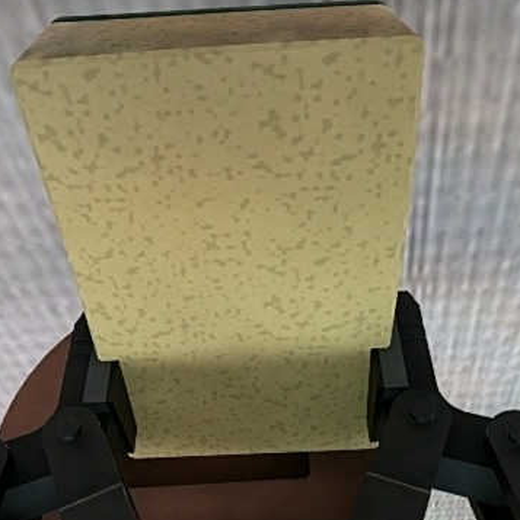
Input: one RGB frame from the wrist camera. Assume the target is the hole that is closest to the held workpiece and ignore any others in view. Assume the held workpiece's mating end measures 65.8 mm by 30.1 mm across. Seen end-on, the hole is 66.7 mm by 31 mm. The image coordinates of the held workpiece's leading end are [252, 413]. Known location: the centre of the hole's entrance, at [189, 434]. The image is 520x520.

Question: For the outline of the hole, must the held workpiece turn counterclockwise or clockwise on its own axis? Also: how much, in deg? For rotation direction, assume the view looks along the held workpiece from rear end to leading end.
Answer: 1° clockwise

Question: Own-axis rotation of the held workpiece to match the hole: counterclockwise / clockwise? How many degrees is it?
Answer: 1° clockwise

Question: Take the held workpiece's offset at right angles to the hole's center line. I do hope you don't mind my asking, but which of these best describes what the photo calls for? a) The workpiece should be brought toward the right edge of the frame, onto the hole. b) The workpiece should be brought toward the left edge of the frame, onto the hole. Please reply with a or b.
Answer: b

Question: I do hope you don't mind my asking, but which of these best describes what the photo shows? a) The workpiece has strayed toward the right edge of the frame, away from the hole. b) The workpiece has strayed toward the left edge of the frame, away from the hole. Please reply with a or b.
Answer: a

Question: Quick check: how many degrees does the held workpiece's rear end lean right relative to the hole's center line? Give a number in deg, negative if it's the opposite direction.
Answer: +8

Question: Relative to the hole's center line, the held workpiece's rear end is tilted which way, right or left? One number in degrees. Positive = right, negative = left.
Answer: +8

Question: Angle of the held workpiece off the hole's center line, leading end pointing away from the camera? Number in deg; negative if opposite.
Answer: -10

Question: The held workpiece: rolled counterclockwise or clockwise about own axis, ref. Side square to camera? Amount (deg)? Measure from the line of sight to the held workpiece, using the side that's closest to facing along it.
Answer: 4° clockwise

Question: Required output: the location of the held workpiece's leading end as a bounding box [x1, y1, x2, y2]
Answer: [127, 371, 379, 461]

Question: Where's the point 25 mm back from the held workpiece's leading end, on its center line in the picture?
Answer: [246, 344]

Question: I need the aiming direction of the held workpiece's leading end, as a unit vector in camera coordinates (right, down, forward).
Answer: [0.07, 0.72, 0.69]

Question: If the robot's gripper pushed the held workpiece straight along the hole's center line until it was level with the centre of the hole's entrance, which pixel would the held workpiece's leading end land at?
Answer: [255, 422]

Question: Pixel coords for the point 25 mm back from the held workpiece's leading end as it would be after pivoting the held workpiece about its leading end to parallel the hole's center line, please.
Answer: [237, 360]
